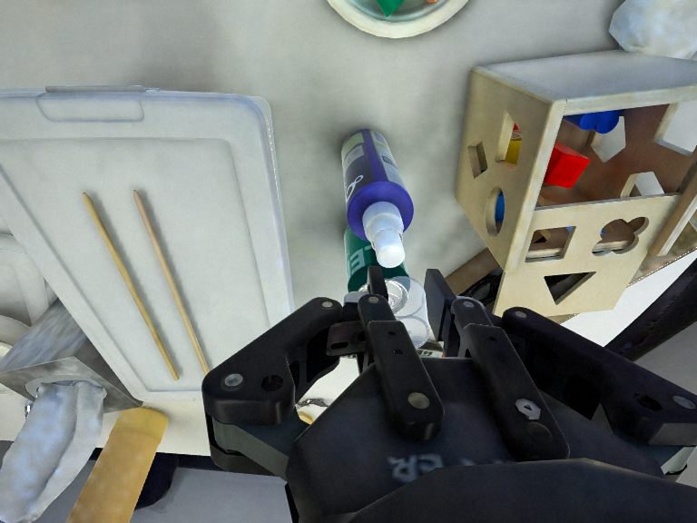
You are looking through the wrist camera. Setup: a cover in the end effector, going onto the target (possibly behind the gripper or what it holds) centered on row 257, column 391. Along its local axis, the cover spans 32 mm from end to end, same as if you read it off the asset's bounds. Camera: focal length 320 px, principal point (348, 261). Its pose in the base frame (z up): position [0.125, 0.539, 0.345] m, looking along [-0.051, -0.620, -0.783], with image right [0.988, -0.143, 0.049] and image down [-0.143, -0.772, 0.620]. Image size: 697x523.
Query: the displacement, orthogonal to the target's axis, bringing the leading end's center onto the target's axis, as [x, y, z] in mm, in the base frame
[0.1, 0.5, 0.0]
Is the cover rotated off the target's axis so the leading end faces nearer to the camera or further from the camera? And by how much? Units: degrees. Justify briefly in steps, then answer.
Leading end at (401, 297)
30 mm back along its center line: (408, 331)
If it were straight, that would be at (412, 343)
The difference has a component of 10.2 px nearer to the camera
At about 1.36 px/mm, that's 10.2 / 1.36 = 7.5 mm
Its back end leans asin(7.5 / 30) = 14° that way, so its leading end points further from the camera
Final answer: 14 deg further
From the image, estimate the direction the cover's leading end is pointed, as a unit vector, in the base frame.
[0.06, -0.25, -0.97]
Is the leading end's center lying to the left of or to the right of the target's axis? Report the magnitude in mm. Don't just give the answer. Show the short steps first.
Leading end at (401, 297), target at (391, 257)
Gap along the axis ≈ 34.4 mm
Pushed straight on, it lands at (391, 258)
Its miss has a component of 0.2 px to the left
Scale that way ≈ 1.62 px/mm
Offset = 0.2 / 1.62 = 0.1 mm
Final answer: 0.1 mm left
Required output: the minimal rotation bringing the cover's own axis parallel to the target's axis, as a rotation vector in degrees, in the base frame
[14, 3, 0]
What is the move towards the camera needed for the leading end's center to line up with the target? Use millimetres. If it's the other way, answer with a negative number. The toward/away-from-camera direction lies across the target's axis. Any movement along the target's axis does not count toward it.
0.4
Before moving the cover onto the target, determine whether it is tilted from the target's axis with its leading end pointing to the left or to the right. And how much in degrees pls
1 deg right
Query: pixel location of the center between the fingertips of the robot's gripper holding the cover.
(400, 283)
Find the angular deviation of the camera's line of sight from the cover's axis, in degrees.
32
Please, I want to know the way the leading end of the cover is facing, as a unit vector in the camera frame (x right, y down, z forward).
[0.04, -0.42, 0.91]
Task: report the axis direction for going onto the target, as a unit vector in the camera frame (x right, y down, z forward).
[-0.05, -0.62, 0.78]
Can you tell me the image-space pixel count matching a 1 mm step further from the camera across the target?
1.3
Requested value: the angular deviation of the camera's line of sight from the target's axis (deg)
39
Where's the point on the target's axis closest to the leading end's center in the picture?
(401, 296)
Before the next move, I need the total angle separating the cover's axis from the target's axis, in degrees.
15
